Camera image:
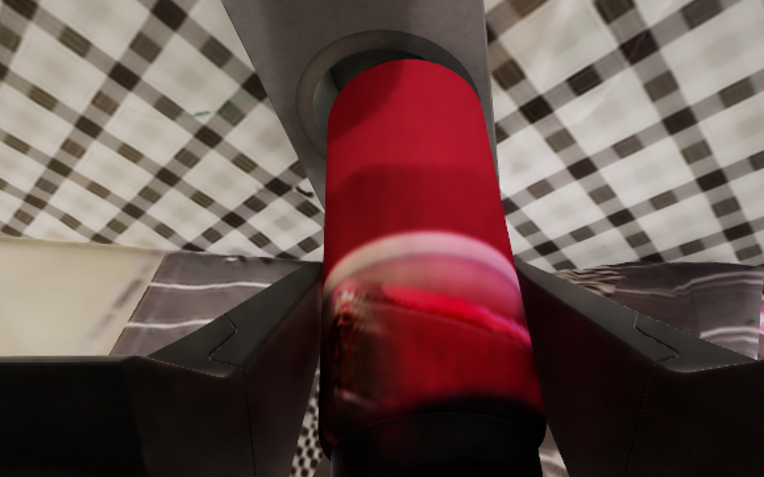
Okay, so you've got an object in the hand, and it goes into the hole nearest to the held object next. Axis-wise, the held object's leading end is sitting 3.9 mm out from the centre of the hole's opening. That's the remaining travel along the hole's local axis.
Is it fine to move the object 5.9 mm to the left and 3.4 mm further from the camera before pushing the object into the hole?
Not yet. Tilt the object's tail end 6° to the left and 5° further from the camera, pivoting on its leading end. Then make that move, and guide it straight in.
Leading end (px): (404, 120)
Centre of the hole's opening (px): (387, 118)
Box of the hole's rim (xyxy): [312, 49, 463, 173]
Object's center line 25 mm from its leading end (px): (408, 165)
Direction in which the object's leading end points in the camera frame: [-0.03, -0.69, 0.73]
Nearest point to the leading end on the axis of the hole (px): (386, 125)
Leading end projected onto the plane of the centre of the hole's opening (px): (405, 113)
